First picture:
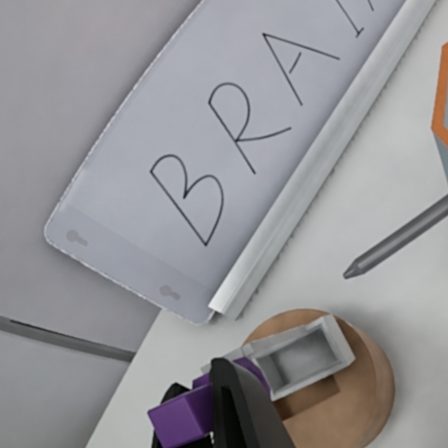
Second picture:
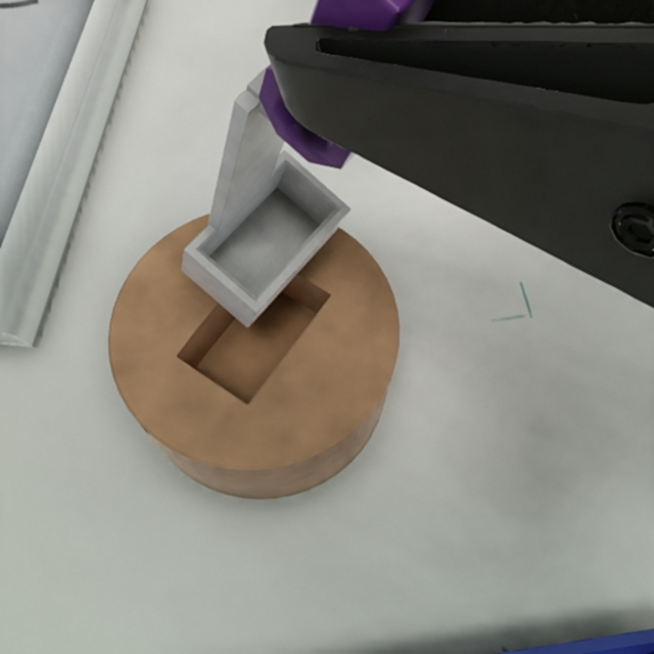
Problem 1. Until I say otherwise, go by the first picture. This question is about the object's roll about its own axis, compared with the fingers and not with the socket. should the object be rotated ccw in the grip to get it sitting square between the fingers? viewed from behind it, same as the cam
yes
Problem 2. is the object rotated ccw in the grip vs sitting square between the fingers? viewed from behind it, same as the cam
no
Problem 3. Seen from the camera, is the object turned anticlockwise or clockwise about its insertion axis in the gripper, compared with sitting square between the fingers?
Clockwise
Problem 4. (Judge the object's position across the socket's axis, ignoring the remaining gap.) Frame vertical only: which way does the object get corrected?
Toward the bottom
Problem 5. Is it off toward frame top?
Yes
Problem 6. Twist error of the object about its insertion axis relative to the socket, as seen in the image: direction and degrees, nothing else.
clockwise 3°
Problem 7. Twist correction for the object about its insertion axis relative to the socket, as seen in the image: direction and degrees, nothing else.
counterclockwise 3°
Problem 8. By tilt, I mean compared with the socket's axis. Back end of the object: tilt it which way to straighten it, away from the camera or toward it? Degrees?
Away from the camera, 10°
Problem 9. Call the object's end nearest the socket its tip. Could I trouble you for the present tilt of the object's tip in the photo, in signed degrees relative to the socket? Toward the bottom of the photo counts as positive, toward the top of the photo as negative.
-15°
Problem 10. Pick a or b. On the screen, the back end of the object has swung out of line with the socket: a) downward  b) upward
a
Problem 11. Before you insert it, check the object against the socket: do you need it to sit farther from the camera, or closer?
Farther
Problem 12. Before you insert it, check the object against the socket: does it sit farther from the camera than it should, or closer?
Closer
